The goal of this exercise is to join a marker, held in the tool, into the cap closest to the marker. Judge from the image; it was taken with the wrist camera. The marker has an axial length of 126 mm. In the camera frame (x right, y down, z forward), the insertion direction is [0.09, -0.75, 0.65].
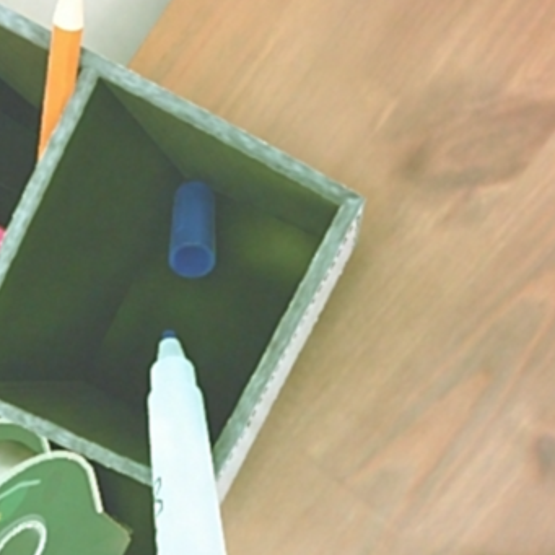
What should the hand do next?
Tilt the marker's rear end 6° left and 9° farther from the camera, pivoting on its leading end. Move the marker 6.0 mm right. Then slide it straight in.
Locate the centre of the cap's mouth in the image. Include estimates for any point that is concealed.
[191, 260]
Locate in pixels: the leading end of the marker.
[168, 333]
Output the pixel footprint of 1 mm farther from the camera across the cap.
2.3
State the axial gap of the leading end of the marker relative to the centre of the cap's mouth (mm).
32.9
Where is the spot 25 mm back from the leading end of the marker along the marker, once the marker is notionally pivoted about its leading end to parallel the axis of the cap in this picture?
[164, 399]
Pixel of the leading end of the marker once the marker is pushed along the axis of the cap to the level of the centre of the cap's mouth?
[173, 261]
